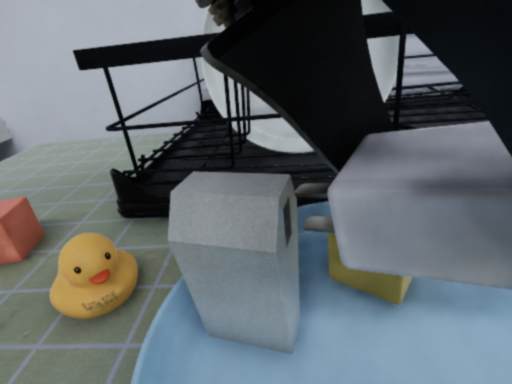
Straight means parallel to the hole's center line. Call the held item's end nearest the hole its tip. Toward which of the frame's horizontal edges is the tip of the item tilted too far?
Toward the bottom edge
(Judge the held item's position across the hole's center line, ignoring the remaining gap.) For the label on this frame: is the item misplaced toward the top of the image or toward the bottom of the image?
Top
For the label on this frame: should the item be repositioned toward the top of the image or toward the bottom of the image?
Bottom
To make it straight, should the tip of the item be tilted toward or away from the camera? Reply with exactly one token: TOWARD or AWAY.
TOWARD
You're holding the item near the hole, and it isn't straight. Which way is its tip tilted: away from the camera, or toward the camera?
away
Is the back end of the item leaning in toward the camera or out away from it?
toward
